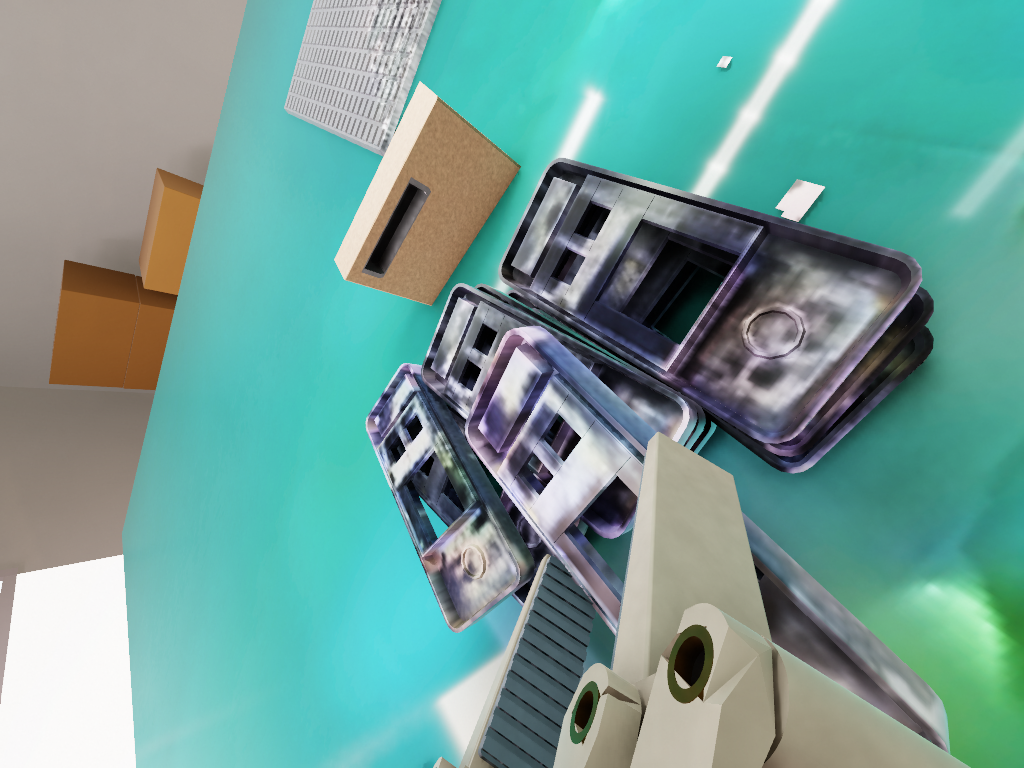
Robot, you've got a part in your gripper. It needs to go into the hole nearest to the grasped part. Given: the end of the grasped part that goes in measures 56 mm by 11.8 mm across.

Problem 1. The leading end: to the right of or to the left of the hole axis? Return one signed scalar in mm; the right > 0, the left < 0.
-1
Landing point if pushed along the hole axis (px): x=373, y=202
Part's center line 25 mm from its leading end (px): x=537, y=427

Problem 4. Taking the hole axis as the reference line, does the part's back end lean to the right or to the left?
Right
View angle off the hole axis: 34°

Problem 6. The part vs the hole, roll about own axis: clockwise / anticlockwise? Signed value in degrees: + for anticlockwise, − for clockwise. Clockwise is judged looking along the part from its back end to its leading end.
16

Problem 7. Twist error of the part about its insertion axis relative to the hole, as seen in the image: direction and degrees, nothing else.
counterclockwise 16°
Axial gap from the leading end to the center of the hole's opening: 136 mm
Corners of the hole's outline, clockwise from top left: x=409, y=182, x=428, y=193, x=383, y=274, x=364, y=268
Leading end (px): x=494, y=379
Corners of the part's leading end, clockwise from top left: x=507, y=327, x=532, y=323, x=485, y=420, x=462, y=428

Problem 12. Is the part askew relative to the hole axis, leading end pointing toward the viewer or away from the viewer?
Toward

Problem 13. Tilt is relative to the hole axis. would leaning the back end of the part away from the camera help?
no

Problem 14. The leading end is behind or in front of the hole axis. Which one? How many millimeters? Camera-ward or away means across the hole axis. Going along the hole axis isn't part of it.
22 mm in front

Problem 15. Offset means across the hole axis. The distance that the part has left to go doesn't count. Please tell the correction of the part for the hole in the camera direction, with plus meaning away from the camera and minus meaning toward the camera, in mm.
+22 mm
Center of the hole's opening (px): x=395, y=232
